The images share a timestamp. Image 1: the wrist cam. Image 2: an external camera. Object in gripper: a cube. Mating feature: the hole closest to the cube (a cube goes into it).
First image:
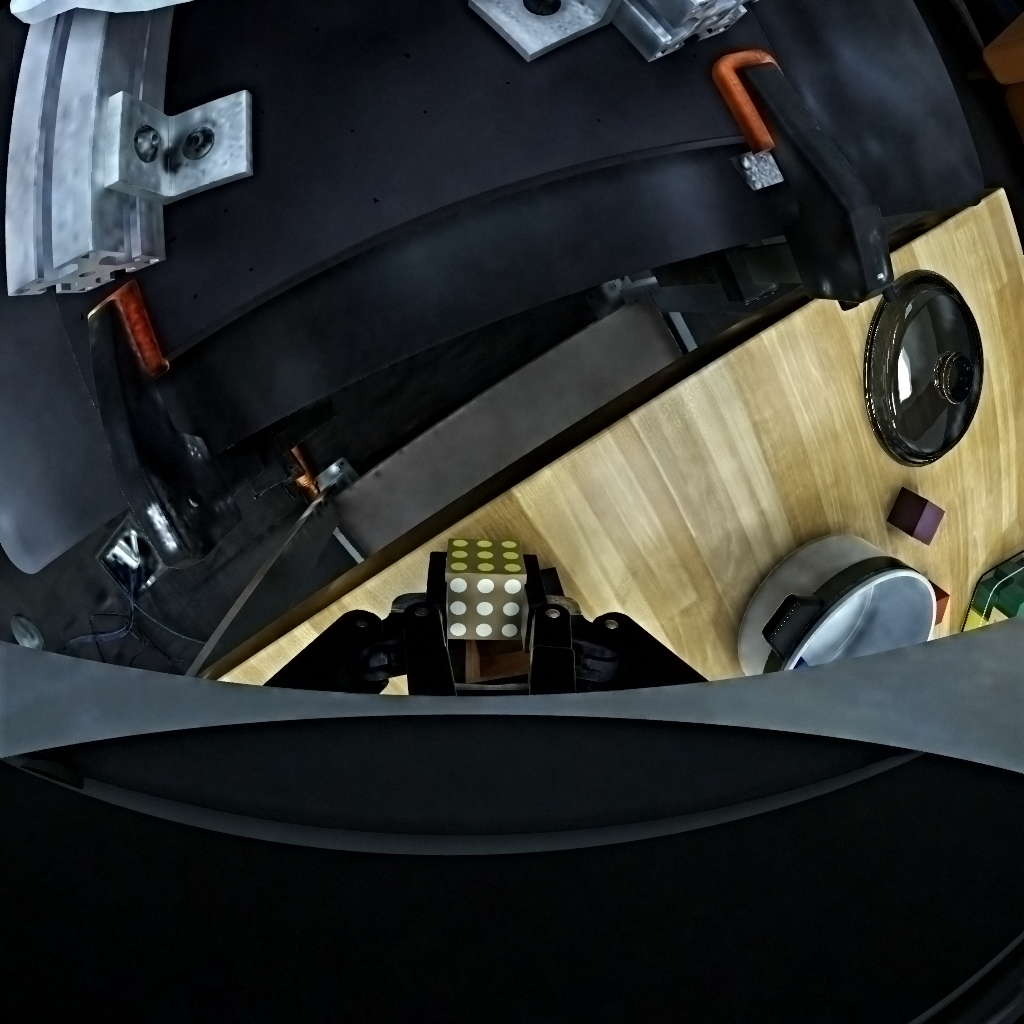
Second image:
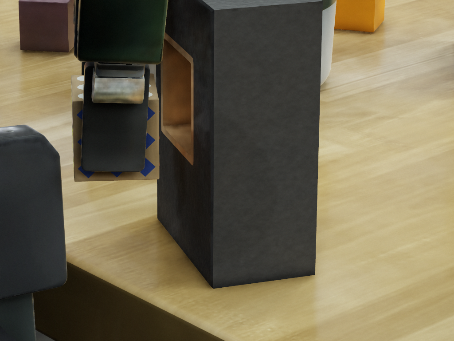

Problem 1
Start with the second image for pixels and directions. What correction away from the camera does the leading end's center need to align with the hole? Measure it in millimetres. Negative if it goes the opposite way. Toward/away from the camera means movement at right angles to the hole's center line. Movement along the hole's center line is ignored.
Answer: 8
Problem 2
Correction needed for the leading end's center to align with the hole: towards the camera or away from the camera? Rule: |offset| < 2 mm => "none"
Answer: away
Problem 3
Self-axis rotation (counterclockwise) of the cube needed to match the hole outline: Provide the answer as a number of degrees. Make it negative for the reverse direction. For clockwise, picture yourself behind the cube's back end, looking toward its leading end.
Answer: 0
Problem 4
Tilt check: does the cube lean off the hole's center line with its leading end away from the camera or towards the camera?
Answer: towards
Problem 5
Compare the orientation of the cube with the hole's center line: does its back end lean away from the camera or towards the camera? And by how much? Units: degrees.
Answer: away, 12°
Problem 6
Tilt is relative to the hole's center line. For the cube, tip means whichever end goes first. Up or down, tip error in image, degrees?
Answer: Down 4°
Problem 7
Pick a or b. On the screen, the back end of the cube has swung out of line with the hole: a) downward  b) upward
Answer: b
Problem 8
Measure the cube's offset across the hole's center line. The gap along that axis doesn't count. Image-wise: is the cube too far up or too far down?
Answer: Too far down
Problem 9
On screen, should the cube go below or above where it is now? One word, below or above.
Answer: above
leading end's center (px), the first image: [482, 619]
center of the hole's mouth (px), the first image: [513, 644]
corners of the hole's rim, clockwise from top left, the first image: [471, 627], [548, 613], [561, 663], [472, 678]
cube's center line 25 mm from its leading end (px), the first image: [484, 565]
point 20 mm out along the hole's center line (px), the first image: [504, 604]
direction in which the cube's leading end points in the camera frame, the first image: [-0.06, 0.93, 0.37]
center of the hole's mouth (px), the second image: [176, 96]
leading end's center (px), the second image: [156, 125]
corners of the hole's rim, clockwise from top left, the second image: [162, 36], [191, 63], [191, 157], [163, 126]
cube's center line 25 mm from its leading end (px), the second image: [85, 127]
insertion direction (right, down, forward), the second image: [0.95, -0.11, 0.30]
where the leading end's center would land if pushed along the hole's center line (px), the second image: [185, 122]
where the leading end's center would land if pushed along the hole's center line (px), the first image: [487, 639]
